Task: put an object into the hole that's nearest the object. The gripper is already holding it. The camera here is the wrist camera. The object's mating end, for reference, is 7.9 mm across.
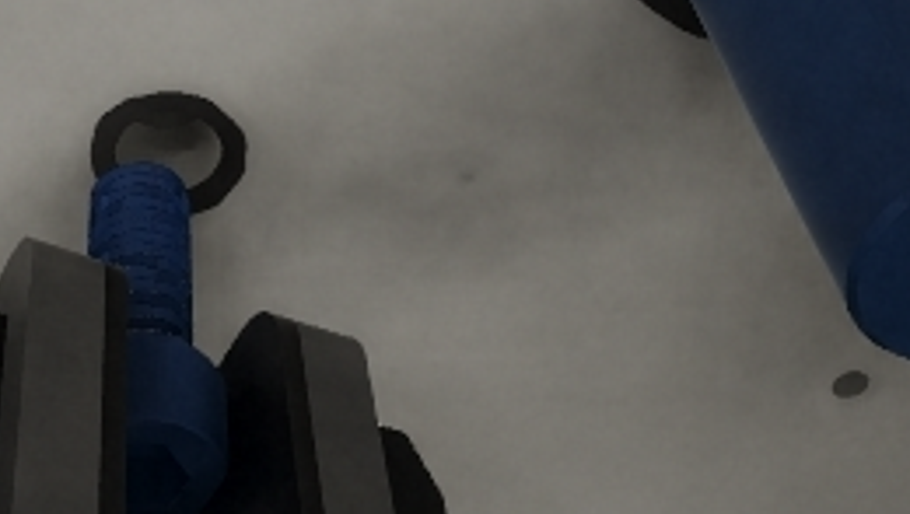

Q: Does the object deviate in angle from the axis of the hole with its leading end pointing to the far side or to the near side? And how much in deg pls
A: 4° to the near side
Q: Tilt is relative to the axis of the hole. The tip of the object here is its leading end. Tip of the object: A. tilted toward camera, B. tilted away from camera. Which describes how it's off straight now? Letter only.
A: A
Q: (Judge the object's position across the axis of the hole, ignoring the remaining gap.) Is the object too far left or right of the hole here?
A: left
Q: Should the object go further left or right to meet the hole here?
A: right
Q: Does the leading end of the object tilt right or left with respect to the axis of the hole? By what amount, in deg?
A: 1° right
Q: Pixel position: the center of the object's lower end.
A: (139,199)
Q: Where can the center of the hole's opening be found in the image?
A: (168,156)
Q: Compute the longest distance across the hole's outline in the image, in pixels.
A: 108
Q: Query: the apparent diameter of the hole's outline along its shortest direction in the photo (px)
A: 87
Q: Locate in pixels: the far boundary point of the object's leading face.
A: (141,236)
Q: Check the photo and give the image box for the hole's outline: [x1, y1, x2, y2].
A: [115, 111, 222, 198]
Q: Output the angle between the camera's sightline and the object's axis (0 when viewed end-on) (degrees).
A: 42
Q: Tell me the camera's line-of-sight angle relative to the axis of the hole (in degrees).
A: 36
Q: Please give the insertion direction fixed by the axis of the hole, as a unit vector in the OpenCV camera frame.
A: [-0.03, -0.62, 0.79]
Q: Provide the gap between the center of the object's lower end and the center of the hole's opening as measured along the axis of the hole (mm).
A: 5.8
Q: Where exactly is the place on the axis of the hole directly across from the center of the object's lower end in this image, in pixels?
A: (170,199)
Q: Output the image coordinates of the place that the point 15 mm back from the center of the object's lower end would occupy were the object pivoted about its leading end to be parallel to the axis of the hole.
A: (142,327)
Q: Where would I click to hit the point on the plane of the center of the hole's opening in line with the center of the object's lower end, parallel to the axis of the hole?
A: (138,156)
